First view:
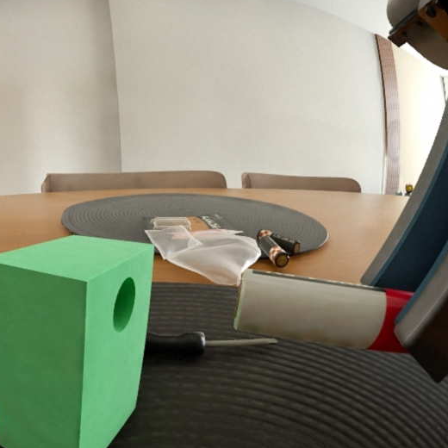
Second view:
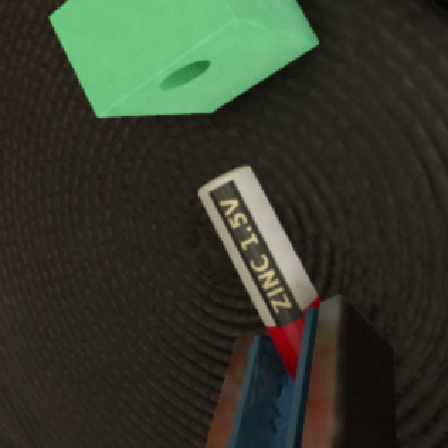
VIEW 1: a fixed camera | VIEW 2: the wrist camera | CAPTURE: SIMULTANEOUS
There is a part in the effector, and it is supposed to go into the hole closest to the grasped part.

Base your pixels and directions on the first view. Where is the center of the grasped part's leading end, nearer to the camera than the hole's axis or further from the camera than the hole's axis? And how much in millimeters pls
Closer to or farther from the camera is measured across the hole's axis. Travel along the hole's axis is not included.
nearer, 2.8 mm

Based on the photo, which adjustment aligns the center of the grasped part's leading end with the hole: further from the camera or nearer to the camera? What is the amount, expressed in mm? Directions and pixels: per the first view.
further, 2.8 mm
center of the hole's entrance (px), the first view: (125, 305)
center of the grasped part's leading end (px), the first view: (237, 298)
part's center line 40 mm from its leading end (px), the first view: (388, 320)
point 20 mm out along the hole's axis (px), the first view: (200, 319)
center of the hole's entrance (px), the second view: (184, 75)
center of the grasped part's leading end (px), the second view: (222, 176)
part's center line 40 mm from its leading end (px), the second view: (301, 330)
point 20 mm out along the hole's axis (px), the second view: (220, 144)
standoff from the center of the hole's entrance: 28.1 mm
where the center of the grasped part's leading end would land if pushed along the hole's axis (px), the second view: (170, 75)
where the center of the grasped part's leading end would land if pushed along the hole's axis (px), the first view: (126, 280)

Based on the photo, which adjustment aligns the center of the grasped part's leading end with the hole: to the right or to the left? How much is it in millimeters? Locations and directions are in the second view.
right, 3.2 mm

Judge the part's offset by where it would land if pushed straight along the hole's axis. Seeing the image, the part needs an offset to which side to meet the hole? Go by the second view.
The right

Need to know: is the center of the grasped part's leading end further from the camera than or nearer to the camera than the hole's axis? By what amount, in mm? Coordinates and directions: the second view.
nearer, 6.2 mm

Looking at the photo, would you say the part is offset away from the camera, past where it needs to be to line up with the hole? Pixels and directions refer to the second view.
No
